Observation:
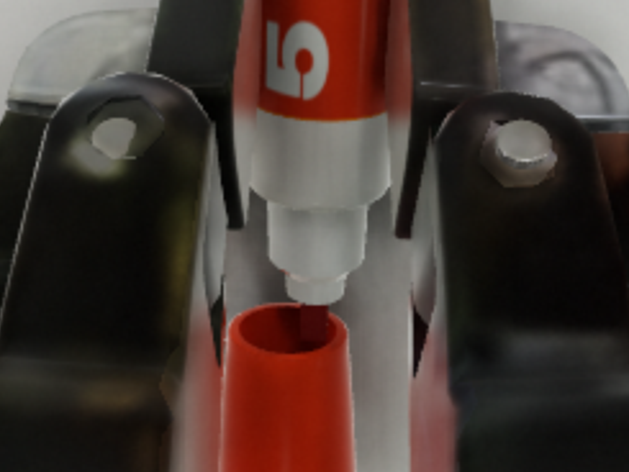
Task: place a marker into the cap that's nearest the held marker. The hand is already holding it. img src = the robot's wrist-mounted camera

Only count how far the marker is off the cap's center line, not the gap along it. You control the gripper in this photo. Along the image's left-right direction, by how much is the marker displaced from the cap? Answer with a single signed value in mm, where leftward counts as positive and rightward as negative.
-3.2 mm
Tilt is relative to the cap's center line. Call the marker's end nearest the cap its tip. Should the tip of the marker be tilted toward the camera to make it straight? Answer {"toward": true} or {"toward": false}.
{"toward": true}
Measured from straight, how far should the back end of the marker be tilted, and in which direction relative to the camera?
2°, away from the camera
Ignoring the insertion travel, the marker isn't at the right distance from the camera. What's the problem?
It's too close to the camera.
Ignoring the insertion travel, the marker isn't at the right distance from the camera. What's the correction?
Move it farther from the camera.
